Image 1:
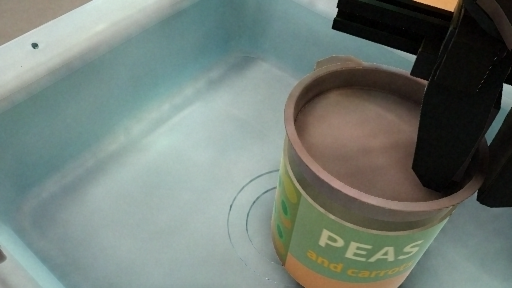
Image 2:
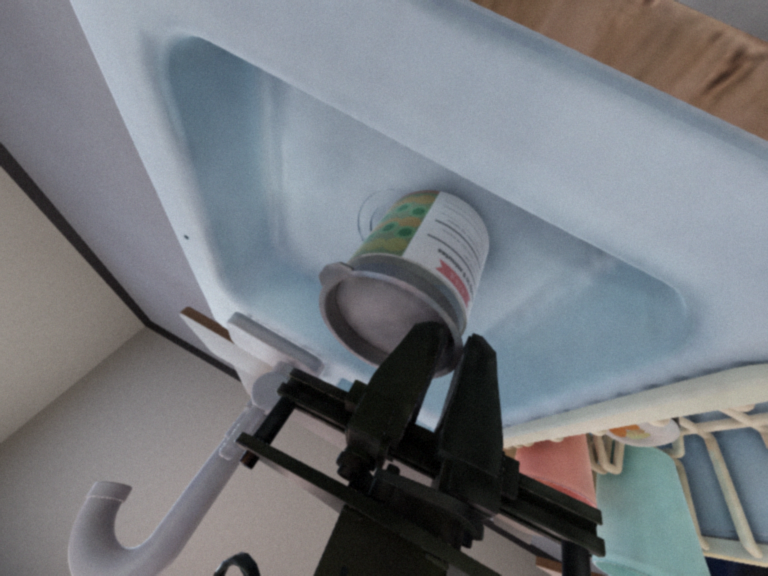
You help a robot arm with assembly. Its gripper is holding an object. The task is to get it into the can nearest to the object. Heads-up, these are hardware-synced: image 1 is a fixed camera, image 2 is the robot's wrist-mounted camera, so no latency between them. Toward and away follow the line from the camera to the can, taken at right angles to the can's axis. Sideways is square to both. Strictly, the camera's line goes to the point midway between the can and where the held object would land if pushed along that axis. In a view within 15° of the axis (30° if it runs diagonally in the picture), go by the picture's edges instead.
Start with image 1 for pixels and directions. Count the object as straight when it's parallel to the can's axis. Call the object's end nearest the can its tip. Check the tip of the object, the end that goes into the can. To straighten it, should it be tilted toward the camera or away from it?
Away from it

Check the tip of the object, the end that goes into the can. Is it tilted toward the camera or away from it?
Toward the camera

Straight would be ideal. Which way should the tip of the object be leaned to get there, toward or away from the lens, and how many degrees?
Away from the lens, 4°

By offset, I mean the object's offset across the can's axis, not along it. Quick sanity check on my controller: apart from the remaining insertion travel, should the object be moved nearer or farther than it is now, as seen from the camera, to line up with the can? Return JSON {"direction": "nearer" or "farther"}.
{"direction": "farther"}

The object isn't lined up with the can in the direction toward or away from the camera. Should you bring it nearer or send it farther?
Farther

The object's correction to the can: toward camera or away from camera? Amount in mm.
Away from camera, 1 mm.
